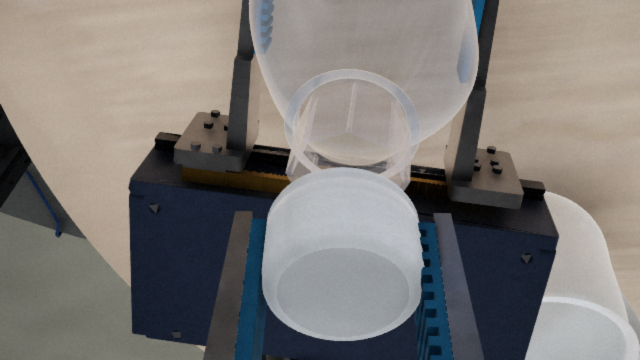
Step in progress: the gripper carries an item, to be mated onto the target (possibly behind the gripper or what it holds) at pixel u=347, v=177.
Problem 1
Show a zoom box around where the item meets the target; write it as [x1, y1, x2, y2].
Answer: [200, 70, 490, 360]
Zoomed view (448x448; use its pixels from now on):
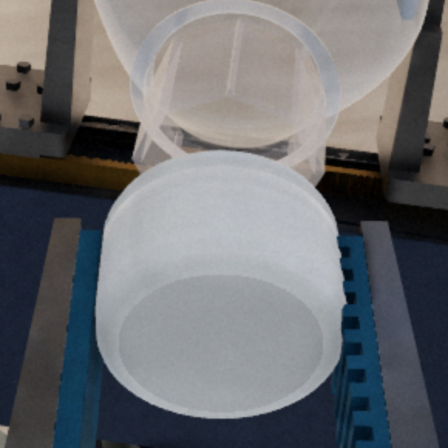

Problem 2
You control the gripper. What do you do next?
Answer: Swing the item's tail end 5 degrees left, pivoting on its leading end. Move the item 5.9 mm closer to the camera. Then push it straight on.
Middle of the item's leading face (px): (220, 231)
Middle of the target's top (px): (227, 166)
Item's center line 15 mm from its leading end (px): (220, 308)
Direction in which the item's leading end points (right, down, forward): [0.02, -0.63, 0.77]
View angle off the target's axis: 40 degrees
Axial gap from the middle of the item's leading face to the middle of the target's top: 7.4 mm
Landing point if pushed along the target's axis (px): (225, 196)
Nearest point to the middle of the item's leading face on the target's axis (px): (222, 200)
